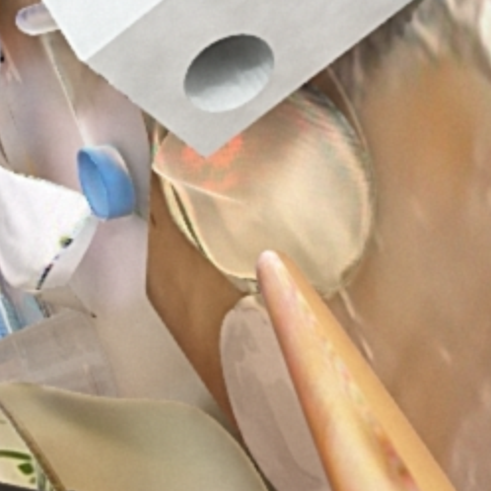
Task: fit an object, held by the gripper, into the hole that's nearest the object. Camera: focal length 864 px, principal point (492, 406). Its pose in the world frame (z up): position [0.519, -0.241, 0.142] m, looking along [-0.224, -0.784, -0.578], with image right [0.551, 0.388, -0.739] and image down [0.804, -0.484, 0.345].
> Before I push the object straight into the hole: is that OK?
No. Swing the object's rear end 5.5° right and 9.3° to the near side, pivoting on its leading end. Shift the object 11.7 mm right and 1.1 mm to the far side. Then guide it straight in.
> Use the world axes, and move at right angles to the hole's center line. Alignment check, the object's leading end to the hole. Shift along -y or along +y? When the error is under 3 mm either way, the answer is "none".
+y
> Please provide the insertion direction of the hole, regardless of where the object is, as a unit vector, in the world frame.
[-1.00, 0.00, 0.00]
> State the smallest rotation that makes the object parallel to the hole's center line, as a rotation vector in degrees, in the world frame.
[0, 0, 11]
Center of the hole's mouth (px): (230, 74)
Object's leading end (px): (266, 254)
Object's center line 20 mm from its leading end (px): (321, 358)
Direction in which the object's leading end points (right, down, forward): [-0.47, -0.88, 0.07]
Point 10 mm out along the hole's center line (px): (257, 115)
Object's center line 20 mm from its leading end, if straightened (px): (327, 348)
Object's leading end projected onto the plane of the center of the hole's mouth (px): (170, 105)
